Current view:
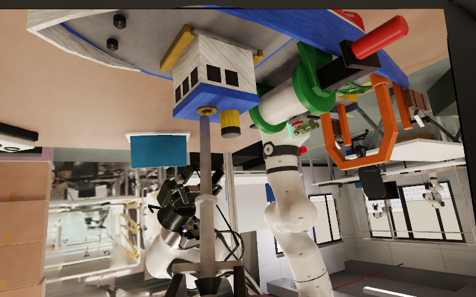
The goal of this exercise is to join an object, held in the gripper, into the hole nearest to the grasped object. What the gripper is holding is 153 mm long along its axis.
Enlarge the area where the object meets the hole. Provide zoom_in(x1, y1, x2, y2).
zoom_in(140, 70, 240, 170)
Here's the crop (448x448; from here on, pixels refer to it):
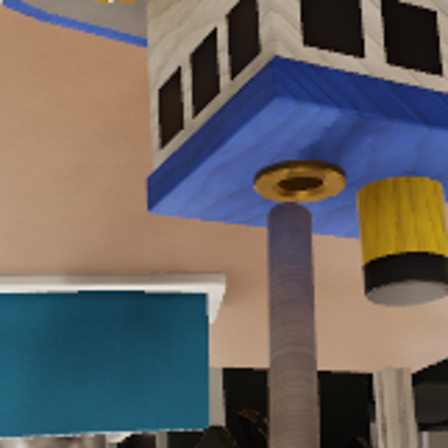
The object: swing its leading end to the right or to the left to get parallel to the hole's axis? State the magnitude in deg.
2° left
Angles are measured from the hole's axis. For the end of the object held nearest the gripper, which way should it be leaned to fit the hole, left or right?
right
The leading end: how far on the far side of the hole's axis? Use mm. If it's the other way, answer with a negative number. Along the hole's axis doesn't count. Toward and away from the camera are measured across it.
-0.9
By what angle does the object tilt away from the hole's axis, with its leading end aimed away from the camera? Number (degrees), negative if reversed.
21
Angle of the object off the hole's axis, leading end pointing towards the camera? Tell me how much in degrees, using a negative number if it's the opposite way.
-21
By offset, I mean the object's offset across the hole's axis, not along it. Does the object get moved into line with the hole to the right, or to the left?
right
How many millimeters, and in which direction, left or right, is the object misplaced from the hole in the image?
2.4 mm, left
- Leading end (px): (289, 209)
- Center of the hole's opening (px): (300, 187)
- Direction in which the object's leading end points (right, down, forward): [-0.09, -0.83, 0.56]
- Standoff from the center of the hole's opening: 4.5 mm
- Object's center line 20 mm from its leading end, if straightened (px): (296, 314)
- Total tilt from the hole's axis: 21°
